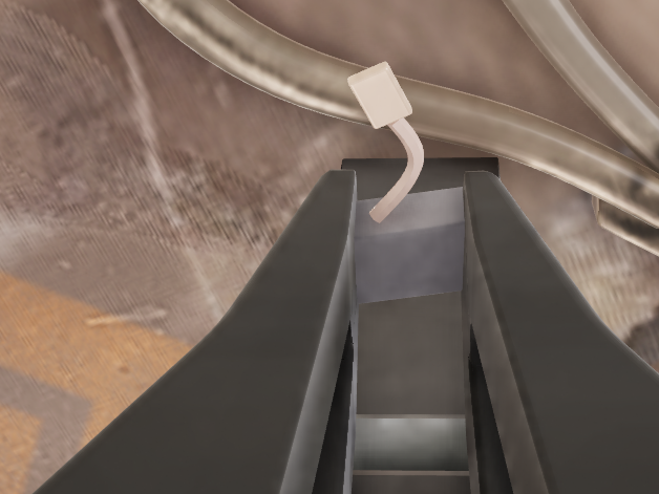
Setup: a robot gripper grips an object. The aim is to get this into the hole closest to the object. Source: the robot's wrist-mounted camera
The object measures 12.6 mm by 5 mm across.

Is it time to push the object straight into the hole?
Not yet. Swing the object's tail end 17° further from the camera, pivoting on its leading end. Turn it 10° clockwise, as seen from its tail end. Then guide it straight in.
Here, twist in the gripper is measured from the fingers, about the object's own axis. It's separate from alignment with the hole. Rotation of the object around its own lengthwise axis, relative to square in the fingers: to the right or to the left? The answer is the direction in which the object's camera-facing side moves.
right
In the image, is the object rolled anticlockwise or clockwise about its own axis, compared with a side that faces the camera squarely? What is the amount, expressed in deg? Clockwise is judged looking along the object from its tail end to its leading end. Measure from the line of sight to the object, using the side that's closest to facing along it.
anticlockwise, 7°
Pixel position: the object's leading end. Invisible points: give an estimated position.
(409,280)
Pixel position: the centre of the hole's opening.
(417,443)
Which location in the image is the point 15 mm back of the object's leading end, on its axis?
(405,175)
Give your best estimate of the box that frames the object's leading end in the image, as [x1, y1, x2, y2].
[347, 253, 473, 307]
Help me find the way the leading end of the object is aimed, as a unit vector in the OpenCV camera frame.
[0.04, 0.81, 0.58]
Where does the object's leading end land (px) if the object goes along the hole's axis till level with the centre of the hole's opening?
(414,445)
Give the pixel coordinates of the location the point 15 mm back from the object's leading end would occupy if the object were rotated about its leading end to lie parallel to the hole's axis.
(405,149)
